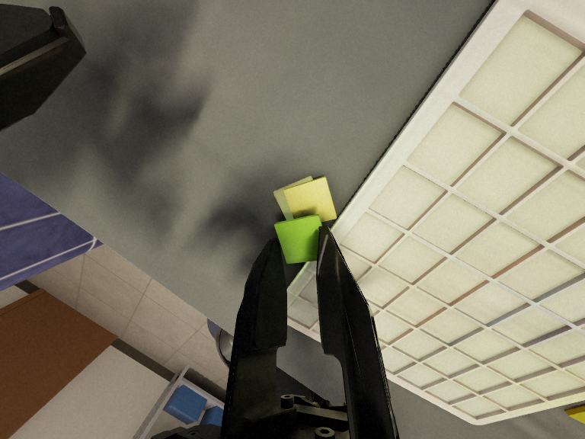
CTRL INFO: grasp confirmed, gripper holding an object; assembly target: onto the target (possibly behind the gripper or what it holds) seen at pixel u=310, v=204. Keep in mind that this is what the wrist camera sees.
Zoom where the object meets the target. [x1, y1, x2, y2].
[260, 150, 420, 310]
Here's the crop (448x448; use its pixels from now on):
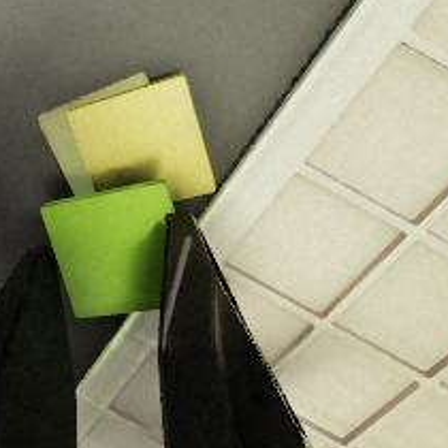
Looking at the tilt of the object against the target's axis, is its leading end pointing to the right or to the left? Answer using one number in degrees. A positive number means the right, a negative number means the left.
5.3
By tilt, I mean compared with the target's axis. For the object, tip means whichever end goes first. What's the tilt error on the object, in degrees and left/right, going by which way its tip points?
5.3° right
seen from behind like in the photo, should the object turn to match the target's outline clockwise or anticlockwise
anticlockwise
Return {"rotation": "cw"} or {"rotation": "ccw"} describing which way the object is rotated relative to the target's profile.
{"rotation": "cw"}
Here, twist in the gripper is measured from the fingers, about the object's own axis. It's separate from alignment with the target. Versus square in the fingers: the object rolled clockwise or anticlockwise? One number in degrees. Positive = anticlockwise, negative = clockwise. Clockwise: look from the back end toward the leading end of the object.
-1.7
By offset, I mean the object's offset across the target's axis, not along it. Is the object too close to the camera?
No.
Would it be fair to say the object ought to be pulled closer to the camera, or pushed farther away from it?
pulled
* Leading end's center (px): (119, 249)
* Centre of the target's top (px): (141, 152)
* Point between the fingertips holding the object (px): (113, 234)
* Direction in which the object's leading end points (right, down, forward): [0.27, -0.31, 0.91]
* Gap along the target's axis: 13.1 mm
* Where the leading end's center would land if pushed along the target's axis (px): (128, 221)
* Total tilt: 6.8°
